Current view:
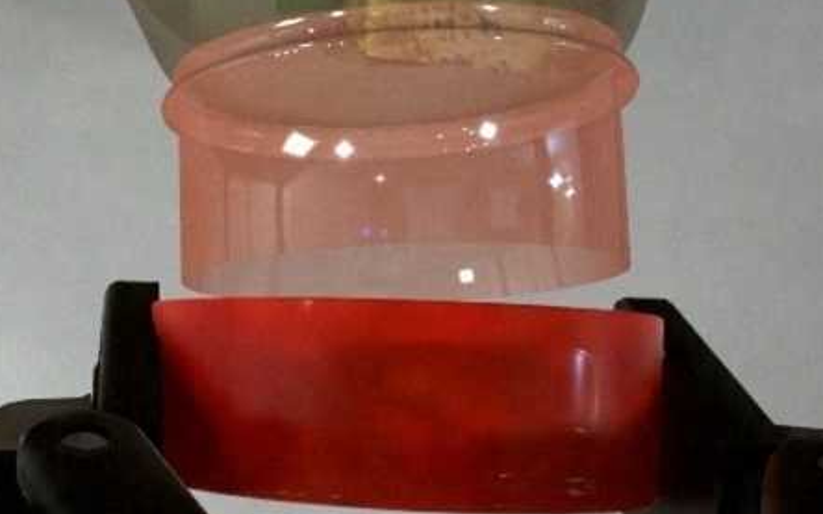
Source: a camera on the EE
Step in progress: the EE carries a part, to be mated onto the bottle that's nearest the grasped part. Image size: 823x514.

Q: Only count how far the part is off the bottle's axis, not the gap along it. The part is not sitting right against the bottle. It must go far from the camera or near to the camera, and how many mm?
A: Near to the camera, by 3 mm.
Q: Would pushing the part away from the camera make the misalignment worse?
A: Yes
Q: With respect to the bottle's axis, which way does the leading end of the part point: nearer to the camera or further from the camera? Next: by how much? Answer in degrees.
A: 4° nearer
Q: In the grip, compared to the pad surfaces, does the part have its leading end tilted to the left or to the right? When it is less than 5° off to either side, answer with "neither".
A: neither
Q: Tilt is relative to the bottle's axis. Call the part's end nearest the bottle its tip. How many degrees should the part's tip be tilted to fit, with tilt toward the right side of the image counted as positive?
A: -4°
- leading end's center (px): [398, 311]
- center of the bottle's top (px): [392, 113]
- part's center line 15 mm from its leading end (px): [394, 445]
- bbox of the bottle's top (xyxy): [160, 41, 640, 165]
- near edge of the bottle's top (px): [389, 43]
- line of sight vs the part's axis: 88°
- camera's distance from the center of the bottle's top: 16.1 cm
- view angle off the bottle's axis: 76°
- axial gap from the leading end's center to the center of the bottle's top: 22 mm
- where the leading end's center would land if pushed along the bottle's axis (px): [390, 120]
